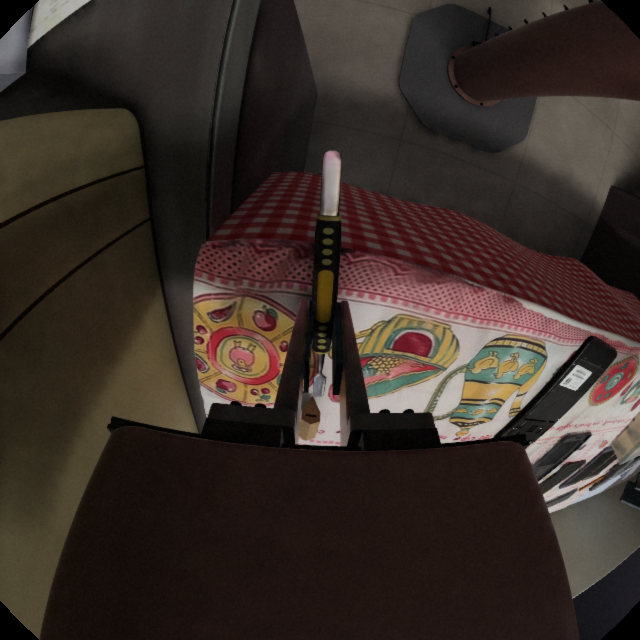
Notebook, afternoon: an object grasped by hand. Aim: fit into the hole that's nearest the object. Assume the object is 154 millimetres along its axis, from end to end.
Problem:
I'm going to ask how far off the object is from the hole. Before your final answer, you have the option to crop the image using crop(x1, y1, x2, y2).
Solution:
crop(280, 330, 380, 430)
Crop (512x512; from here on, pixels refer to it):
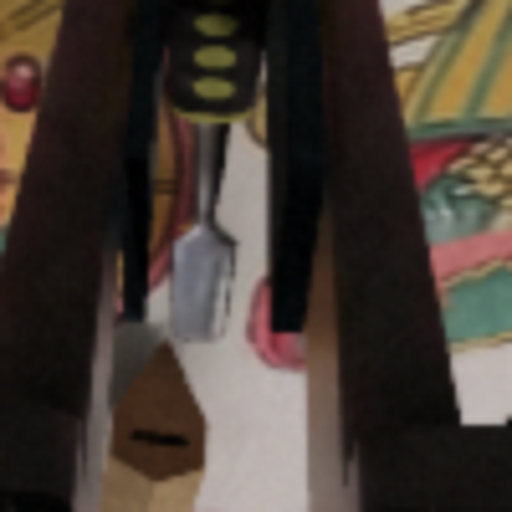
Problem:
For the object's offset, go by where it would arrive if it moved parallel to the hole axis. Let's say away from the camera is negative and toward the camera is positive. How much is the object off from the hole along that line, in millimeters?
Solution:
-8.4 mm
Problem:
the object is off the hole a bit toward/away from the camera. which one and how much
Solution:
away, 8.4 mm
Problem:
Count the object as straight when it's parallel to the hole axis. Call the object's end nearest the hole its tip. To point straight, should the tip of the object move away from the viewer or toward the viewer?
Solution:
toward
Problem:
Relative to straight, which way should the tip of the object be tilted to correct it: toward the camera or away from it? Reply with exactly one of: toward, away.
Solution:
toward
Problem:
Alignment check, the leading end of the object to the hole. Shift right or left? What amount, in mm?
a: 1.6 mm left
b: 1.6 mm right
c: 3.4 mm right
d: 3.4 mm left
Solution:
a
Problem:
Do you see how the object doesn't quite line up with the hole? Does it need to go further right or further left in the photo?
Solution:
It needs to go further left.
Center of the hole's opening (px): [159, 438]
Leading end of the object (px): [198, 341]
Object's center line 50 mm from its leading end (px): [213, 82]
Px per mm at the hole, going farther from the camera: 5.8
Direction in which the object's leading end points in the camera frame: [-0.04, 0.76, 0.64]
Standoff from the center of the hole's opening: 12.6 mm
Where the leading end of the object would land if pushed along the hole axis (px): [182, 396]
